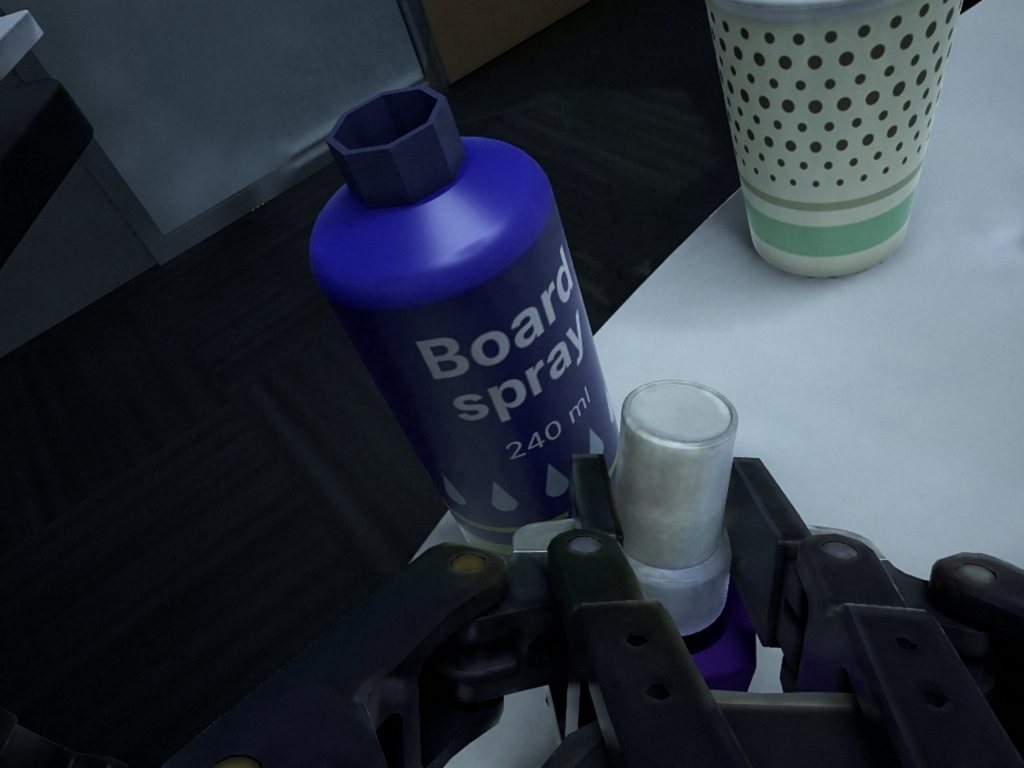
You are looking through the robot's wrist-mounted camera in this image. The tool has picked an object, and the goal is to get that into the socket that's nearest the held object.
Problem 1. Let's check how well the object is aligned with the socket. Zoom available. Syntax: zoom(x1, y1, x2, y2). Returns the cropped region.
zoom(540, 380, 890, 730)
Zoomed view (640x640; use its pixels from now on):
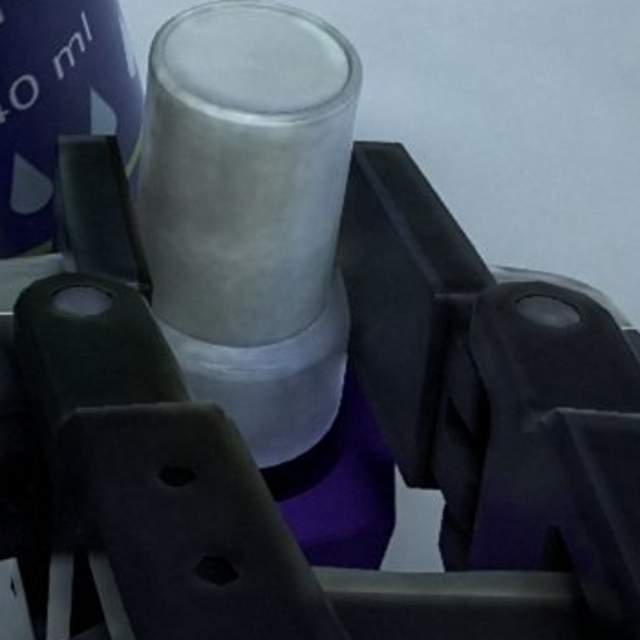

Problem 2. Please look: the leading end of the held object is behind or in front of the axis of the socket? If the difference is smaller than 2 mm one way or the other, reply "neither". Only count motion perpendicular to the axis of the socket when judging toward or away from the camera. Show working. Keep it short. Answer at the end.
Leading end at (215, 374), socket at (218, 397)
Gap along the axis ≈ 2.1 mm
Pushed straight in, it lands at (213, 386)
Its miss has a component of 9.1 px away from the viewer
Scale that way ≈ 6.36 px/mm
Offset = 9.1 / 6.36 = 1.4 mm
So: neither

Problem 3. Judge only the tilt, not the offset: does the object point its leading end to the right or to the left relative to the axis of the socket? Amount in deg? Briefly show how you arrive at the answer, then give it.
Leading end at (215, 374)
30 mm back along its center line: (240, 182)
If it were straight, that would be at (259, 186)
The difference has a component of 18.9 px to the left
At about 9.54 px/mm, that's 18.9 / 9.54 = 2.0 mm
Its rear end leans asin(2.0 / 30) = 4° that way, so its leading end points to the right
So: Right, 4°

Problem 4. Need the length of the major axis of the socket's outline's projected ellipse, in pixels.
263 px

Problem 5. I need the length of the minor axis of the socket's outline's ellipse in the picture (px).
192 px

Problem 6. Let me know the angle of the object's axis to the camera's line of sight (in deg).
43°

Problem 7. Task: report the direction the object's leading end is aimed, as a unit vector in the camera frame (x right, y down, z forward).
[0.01, 0.83, 0.56]
